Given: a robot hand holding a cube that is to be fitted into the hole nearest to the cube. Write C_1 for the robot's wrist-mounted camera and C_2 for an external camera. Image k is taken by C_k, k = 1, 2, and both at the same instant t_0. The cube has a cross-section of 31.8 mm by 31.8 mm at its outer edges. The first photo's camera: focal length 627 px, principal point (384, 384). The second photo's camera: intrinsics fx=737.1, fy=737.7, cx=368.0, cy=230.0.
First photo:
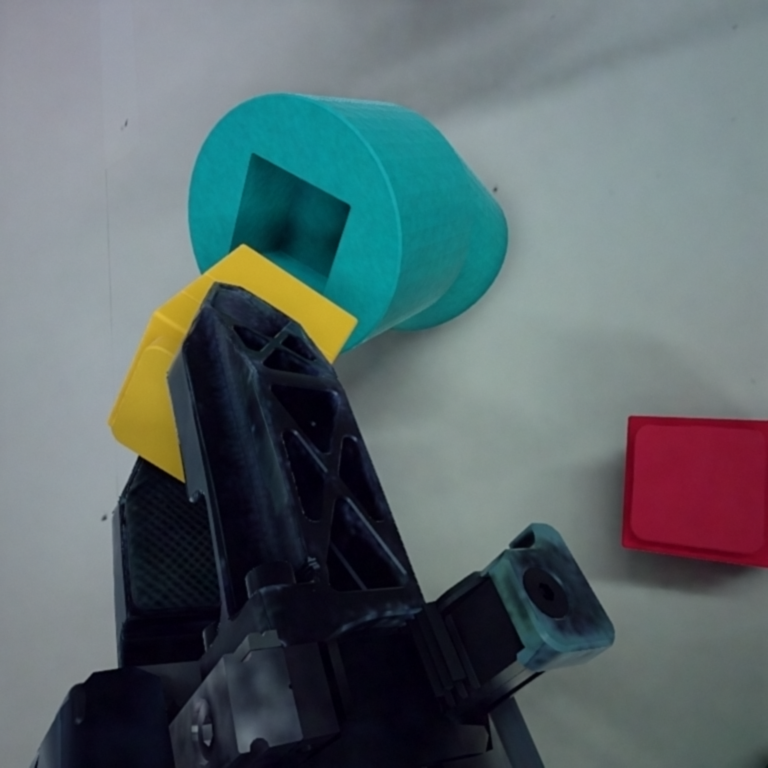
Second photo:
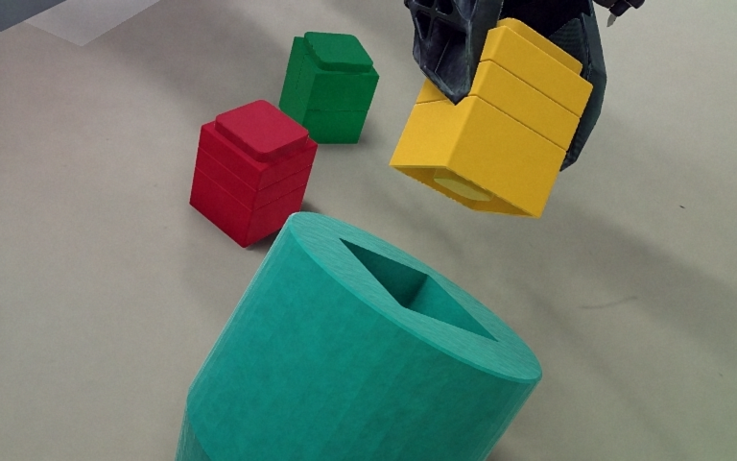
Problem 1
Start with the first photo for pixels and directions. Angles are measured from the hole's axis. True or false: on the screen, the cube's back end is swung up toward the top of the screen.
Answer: False
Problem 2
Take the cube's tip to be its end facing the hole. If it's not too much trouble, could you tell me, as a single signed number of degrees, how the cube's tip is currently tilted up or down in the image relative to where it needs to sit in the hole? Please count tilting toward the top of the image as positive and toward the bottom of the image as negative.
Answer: +13°
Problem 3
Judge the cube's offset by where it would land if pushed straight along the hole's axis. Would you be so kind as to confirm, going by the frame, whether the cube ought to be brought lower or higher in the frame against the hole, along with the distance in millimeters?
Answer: Higher, 22 mm
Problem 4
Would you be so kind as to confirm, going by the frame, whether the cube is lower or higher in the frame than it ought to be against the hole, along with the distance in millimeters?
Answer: Lower, 22 mm
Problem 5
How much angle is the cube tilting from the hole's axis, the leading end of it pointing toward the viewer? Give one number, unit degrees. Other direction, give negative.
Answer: -11
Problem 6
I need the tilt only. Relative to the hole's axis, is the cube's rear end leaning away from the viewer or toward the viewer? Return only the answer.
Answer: toward
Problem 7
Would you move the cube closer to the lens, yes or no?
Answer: No
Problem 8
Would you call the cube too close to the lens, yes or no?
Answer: Yes
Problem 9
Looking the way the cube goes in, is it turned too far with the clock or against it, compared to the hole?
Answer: With it
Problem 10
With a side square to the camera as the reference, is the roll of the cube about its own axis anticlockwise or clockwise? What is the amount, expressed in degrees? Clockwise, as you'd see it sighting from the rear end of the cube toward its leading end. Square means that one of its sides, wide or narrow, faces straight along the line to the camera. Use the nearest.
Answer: anticlockwise, 9°
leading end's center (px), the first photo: (272, 331)
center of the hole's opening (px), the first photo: (284, 236)
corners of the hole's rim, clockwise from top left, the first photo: (251, 151), (351, 205), (315, 317), (226, 263)
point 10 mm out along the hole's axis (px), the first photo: (261, 241)
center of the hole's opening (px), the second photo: (417, 288)
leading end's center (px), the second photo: (461, 191)
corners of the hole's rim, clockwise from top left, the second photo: (337, 236), (429, 275), (500, 342), (401, 306)
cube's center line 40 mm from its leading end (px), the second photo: (516, 58)
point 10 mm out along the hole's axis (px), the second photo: (439, 254)
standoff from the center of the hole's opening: 24 mm
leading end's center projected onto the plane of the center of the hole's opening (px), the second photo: (413, 266)
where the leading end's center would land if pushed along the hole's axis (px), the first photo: (327, 308)
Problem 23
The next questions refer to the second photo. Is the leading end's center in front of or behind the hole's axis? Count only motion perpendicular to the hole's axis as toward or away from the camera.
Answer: behind
